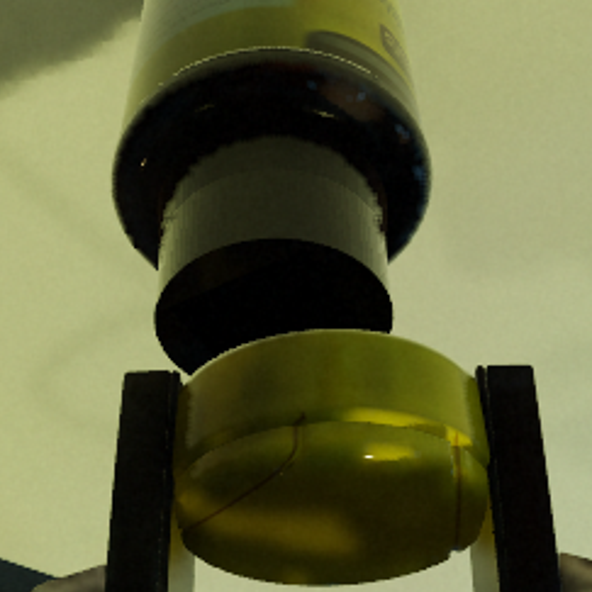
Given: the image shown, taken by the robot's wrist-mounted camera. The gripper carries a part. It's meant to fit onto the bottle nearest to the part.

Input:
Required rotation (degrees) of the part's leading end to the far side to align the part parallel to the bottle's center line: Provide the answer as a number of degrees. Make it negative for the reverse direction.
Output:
5
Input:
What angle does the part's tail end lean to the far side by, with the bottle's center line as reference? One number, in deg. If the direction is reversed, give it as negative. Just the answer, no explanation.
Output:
5
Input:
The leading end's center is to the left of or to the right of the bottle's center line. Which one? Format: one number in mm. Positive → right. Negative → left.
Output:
6.9
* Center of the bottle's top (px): (273, 325)
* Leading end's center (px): (328, 419)
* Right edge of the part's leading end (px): (481, 415)
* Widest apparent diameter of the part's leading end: 310 px
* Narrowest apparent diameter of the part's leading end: 158 px
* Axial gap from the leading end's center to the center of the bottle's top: 15.0 mm
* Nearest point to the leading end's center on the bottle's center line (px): (274, 413)
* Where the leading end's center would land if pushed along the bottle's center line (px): (324, 331)
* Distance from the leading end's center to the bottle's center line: 7.1 mm
